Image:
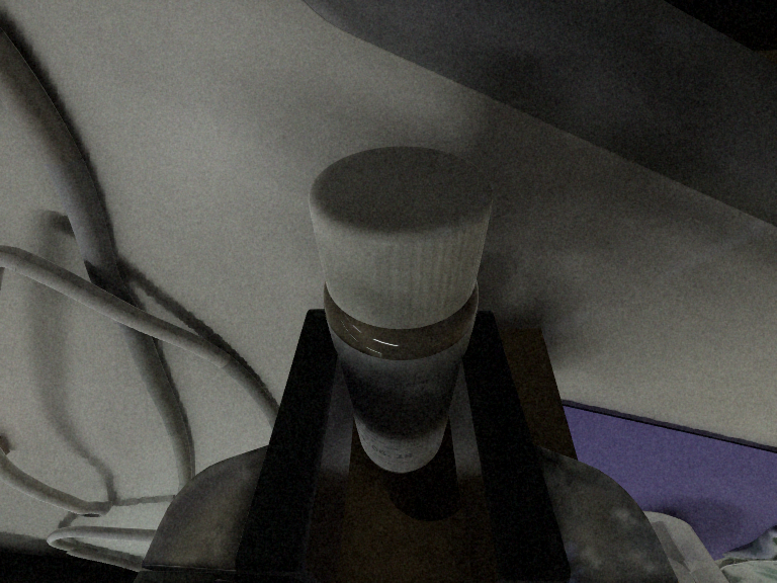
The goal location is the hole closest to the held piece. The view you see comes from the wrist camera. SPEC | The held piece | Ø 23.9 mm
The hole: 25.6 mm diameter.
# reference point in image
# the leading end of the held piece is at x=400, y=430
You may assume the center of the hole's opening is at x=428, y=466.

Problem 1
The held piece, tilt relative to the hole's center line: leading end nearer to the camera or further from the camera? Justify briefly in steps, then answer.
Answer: If it were straight, the held piece would be seen about 34° from end-on
It's seen about 19° from end-on
Its back end leans 34 - 19 = 15° nearer to the camera, so its leading end points further from the camera
Answer: Further
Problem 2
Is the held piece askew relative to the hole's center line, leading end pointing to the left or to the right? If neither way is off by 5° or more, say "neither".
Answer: Left
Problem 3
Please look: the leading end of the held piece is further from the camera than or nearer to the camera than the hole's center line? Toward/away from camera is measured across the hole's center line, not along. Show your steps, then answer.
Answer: Leading end at x=400, y=430, hole at x=428, y=466
Gap along the axis ≈ 4.0 mm
Pushed straight in, it lands at x=403, y=437
Its miss has a component of 36.3 px further from the camera
Scale that way ≈ 3.37 px/mm
Offset = 36.3 / 3.37 = 10.8 mm
Answer: Further
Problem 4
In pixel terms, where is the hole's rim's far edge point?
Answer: x=412, y=427
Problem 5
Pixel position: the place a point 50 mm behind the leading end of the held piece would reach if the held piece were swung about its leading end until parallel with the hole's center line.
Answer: x=346, y=293
